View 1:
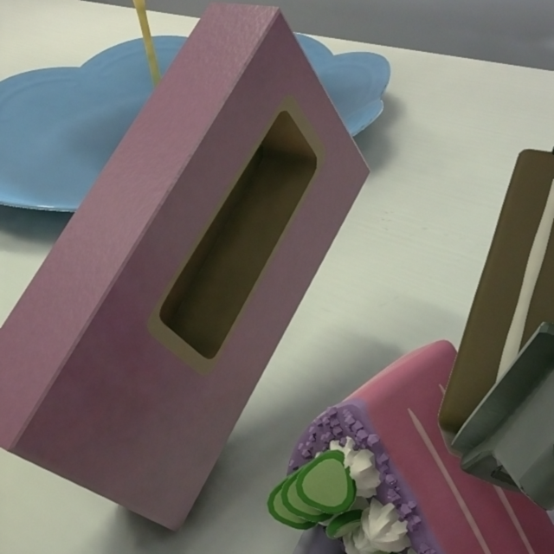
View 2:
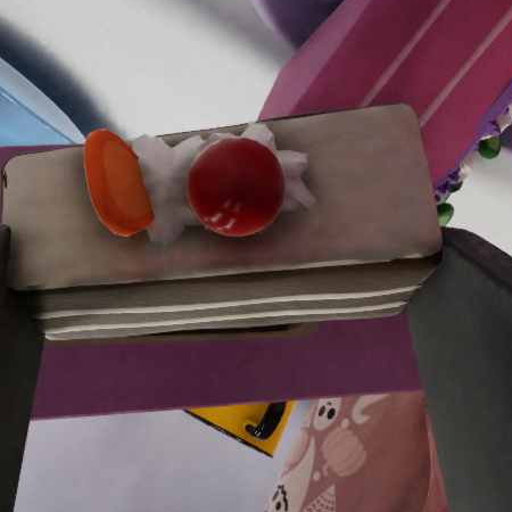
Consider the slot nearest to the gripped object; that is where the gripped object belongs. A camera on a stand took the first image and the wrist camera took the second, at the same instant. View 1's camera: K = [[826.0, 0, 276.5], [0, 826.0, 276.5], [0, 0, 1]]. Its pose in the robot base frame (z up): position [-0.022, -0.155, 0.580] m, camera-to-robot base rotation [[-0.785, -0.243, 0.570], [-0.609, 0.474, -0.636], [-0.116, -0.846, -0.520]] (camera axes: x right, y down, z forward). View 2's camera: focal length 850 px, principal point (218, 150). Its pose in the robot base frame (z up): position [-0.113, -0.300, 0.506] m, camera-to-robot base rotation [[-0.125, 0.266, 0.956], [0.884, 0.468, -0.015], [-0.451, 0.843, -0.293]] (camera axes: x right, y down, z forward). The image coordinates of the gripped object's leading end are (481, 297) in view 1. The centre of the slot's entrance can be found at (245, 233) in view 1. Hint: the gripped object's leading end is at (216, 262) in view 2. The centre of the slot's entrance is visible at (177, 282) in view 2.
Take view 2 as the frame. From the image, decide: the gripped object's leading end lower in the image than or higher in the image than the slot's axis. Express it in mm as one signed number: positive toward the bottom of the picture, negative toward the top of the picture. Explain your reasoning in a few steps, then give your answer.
Leading end at (216, 262), slot at (177, 282)
Gap along the axis ≈ 70.4 mm
Pushed straight in, it lands at (184, 299)
Its miss has a component of 16.8 px toward the bottom of the picture
Scale that way ≈ 3.78 px/mm
Offset = 16.8 / 3.78 = 4.4 mm
Final answer: 4.4
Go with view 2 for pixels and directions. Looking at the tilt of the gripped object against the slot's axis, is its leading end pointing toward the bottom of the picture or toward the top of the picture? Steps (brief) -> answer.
Leading end at (216, 262)
50 mm back along its center line: (218, 158)
If it were straight, that would be at (263, 209)
The difference has a component of 50.8 px toward the top of the picture
At about 7.4 px/mm, that's 50.8 / 7.4 = 6.9 mm
Its back end leans asin(6.9 / 50) = 8° that way, so its leading end points toward the bottom of the picture
Final answer: Down
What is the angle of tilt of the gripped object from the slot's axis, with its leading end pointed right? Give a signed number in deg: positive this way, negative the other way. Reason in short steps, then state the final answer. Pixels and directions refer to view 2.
Leading end at (216, 262)
50 mm back along its center line: (218, 158)
If it were straight, that would be at (263, 209)
The difference has a component of 44.3 px left
At about 7.52 px/mm, that's 44.3 / 7.52 = 5.9 mm
Its back end leans asin(5.9 / 50) = 7° that way, so its leading end points right
Final answer: 7
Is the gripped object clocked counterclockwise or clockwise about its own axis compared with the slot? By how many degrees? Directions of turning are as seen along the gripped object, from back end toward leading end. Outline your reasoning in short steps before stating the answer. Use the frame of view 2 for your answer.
Across its leading end, its midline runs from (43, 278) to (387, 246)
Matched to the slot, that would run from (43, 275) to (387, 249)
So it's rolled about 1° counterclockwise
Final answer: Counterclockwise, 1°
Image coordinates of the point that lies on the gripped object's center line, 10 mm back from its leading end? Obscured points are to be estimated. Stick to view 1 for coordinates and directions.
(528, 308)
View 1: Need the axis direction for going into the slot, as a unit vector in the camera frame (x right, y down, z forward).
[-0.79, -0.24, 0.57]
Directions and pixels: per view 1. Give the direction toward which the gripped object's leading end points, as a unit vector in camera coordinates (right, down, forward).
[-0.88, -0.22, 0.42]
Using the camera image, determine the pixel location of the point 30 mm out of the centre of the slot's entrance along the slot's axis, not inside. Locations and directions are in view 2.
(187, 267)
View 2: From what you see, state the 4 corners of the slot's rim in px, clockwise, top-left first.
(47, 234), (295, 222), (305, 329), (49, 345)
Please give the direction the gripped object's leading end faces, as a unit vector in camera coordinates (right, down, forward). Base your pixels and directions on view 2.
[-0.01, 0.40, 0.92]
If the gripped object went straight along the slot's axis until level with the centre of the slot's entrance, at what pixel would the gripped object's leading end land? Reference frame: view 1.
(235, 229)
